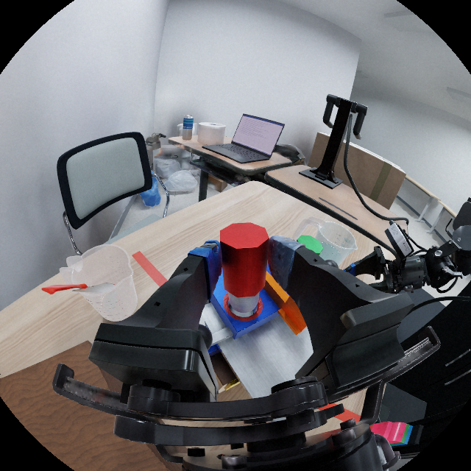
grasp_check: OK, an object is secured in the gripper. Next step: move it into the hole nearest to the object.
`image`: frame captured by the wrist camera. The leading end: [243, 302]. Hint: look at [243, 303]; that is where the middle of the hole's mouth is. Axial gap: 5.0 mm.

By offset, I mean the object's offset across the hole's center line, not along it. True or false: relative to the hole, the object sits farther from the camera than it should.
False
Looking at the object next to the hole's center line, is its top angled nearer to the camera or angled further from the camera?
further
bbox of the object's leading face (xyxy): [230, 292, 257, 313]
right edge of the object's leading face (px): [256, 305]
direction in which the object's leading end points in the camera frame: [0.03, 0.85, 0.53]
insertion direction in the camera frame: [-0.15, 0.77, 0.62]
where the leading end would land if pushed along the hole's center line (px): [242, 305]
